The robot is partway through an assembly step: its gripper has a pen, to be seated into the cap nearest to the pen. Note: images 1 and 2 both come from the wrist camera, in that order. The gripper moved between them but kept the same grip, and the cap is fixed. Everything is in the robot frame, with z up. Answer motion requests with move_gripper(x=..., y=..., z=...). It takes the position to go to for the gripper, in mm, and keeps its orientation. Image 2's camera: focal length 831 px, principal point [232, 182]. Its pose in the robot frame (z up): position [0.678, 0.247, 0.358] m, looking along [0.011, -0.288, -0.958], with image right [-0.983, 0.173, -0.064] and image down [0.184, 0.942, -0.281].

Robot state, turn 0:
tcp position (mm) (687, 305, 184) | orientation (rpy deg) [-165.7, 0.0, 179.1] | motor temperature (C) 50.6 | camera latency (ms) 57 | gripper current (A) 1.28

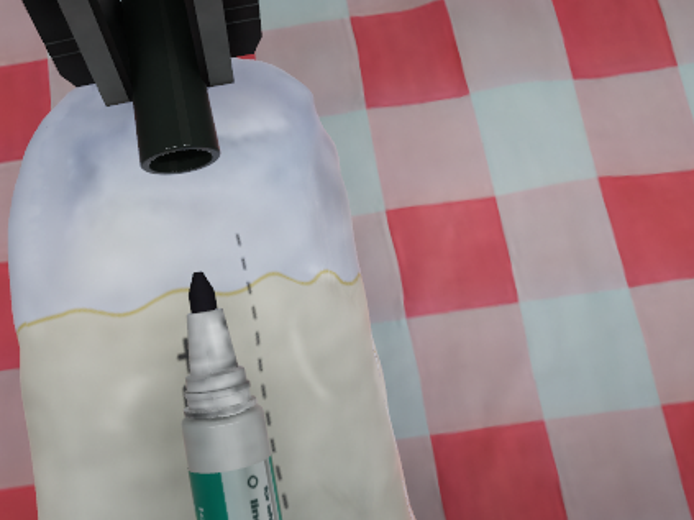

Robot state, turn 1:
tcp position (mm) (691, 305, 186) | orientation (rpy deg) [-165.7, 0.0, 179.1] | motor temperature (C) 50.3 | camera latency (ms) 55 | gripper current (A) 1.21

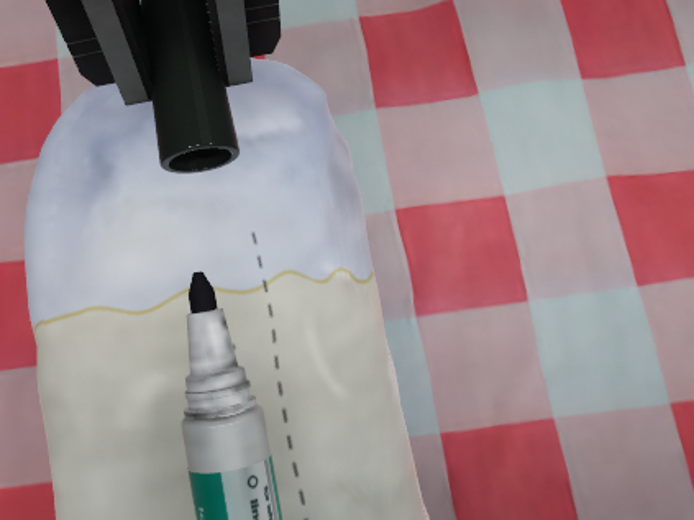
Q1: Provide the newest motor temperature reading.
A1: 50.3 C

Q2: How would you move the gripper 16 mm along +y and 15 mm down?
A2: move_gripper(x=691, y=321, z=171)
